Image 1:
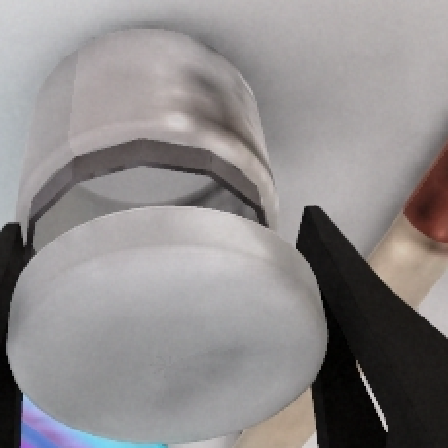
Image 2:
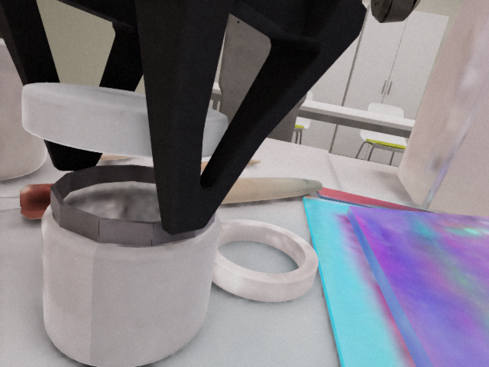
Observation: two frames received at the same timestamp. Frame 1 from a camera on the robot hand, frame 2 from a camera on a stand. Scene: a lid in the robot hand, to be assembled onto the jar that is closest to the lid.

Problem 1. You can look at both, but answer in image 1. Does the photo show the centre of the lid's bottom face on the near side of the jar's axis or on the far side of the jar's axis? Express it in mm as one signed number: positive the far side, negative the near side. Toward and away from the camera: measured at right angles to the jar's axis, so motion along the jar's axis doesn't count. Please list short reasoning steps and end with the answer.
Image 1: leading end at (166,321), jar at (148,261)
Image 2: leading end at (133,132), jar at (141,188)
Let g be the gap along the axis, d the offset away from image 1's camera, and s the offset to the right in image 1
s ≈ 3.0 mm
In image 1 it looks 11.8 mm out along the axis: 0.71 g + 0.71 d - 0.01 s = 11.8
In image 2 it looks -3.7 mm across the axis (right is positive): 0.79 d - 0.61 s = -3.7
Solving: g = 19.0 mm, d = -2.4 mm
Answer: -2.4
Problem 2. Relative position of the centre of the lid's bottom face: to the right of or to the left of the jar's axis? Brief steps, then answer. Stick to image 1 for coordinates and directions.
Leading end at (166,321), jar at (148,261)
Gap along the axis ≈ 19.1 mm
Pushed straight on, it lands at (162,252)
Its miss has a component of 14.2 px right
Scale that way ≈ 4.69 px/mm
Offset = 14.2 / 4.69 = 3.0 mm
Answer: Right
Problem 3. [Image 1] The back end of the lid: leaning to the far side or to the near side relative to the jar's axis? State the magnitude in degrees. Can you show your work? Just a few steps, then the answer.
If it were straight, the lid would be seen about 50° from end-on
It's seen about 51° from end-on
Its back end leans 51 - 50 = 1° to the far side, so its leading end points to the near side
Answer: Far side, 1 deg
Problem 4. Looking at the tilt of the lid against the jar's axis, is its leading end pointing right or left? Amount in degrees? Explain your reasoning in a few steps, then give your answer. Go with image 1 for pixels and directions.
Leading end at (166,321)
10 mm back along its center line: (168,362)
If it were straight, that would be at (168,362)
The difference has a component of 0.1 px right
At about 5.35 px/mm, that's 0.1 / 5.35 = 0.0 mm
Its back end leans asin(0.0 / 10) = 0° that way
Answer: 0 deg
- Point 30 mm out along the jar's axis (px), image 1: (152,374)
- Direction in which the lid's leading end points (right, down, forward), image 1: [-0.11, -0.71, 0.69]
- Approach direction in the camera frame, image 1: [-0.11, -0.70, 0.71]
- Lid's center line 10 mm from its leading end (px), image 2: (136,102)
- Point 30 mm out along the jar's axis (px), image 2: (147,101)
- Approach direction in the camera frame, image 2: [-0.17, 0.93, 0.31]
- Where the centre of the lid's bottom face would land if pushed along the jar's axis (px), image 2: (130,186)
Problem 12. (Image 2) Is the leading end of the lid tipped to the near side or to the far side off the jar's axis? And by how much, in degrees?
Near side, 1 deg
